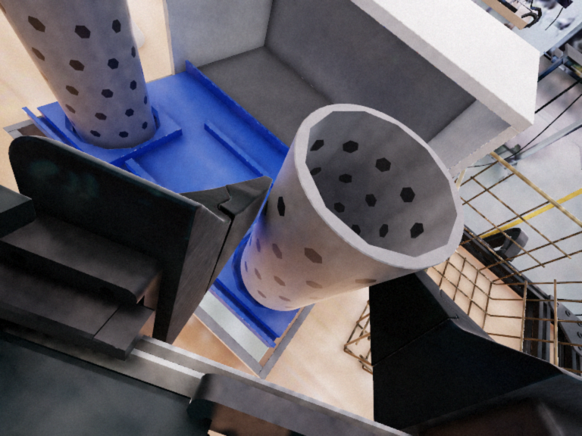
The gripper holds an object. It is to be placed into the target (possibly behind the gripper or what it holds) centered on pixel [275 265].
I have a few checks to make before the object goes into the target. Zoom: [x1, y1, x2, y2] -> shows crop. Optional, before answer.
[180, 110, 460, 390]
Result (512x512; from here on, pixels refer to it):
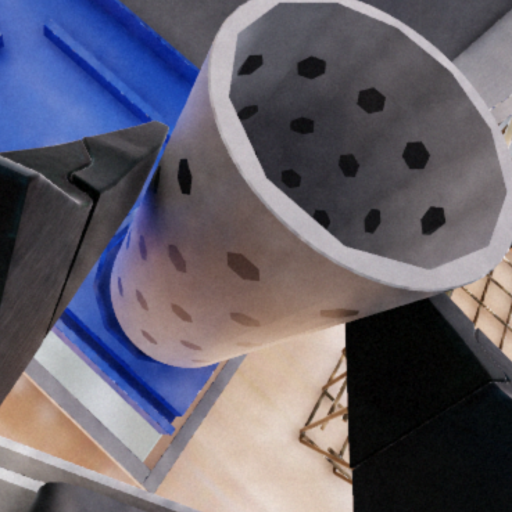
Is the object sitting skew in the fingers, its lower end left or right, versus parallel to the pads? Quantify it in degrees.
0°
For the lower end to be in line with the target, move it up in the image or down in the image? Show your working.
Lower end at (188, 285), target at (173, 284)
Gap along the axis ≈ 24.3 mm
Pushed straight in, it lands at (171, 300)
Its miss has a component of 16.4 px down in the image
Scale that way ≈ 2.3 px/mm
Offset = 16.4 / 2.3 = 7.1 mm
=> up
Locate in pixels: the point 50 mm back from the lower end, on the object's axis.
(239, 239)
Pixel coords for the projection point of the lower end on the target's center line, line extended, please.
(189, 267)
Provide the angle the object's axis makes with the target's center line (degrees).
0°
